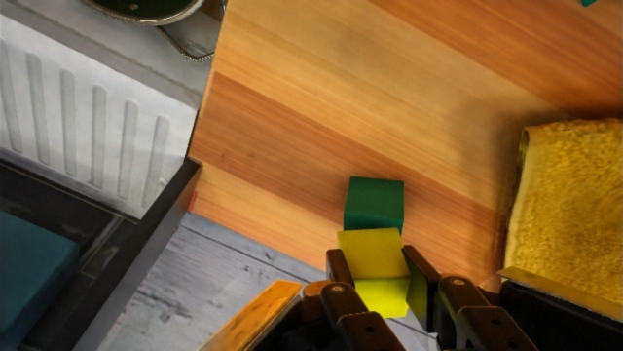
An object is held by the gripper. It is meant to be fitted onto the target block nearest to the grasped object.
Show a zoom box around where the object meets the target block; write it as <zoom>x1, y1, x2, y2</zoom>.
<zoom>300, 210, 420, 330</zoom>
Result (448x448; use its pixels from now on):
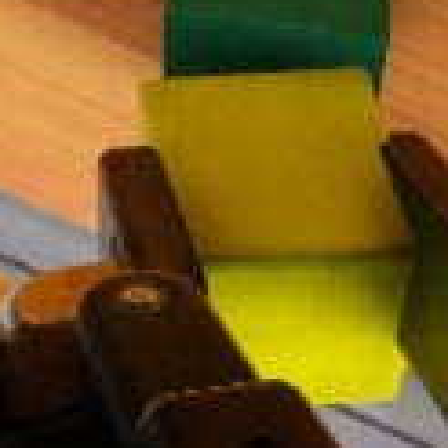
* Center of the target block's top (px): [267, 99]
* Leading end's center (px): [246, 150]
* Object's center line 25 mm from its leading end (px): [283, 307]
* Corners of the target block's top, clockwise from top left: [161, 11], [392, 37], [366, 181], [158, 154]
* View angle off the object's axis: 48.5°
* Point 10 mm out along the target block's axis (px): [262, 158]
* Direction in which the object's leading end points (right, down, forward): [-0.05, -0.58, 0.81]
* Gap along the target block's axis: 0.62 cm
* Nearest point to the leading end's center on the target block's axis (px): [264, 135]
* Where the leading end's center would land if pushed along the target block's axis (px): [249, 115]
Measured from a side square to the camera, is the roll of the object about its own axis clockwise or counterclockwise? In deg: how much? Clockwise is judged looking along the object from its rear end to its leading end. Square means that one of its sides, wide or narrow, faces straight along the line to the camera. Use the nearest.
Clockwise, 12.3°
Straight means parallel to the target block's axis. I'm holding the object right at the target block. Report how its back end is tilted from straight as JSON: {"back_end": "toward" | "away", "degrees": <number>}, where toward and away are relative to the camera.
{"back_end": "toward", "degrees": 4.2}
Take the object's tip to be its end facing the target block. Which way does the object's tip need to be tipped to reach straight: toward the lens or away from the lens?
Toward the lens, by 4.2°.
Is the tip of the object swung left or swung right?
It's swung left.
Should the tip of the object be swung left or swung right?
It should be swung right.
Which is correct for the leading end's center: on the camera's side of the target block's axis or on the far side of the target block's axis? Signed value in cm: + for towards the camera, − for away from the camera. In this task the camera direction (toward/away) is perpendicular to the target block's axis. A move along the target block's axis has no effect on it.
-0.36
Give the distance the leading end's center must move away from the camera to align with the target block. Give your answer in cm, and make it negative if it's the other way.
-0.36
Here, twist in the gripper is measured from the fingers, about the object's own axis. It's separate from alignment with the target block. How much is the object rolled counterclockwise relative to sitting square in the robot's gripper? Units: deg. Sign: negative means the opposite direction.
1.8
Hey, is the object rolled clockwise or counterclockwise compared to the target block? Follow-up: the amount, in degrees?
Clockwise, 0.3°
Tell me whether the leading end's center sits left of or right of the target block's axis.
Left
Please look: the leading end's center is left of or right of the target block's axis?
Left
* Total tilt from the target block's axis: 15.1°
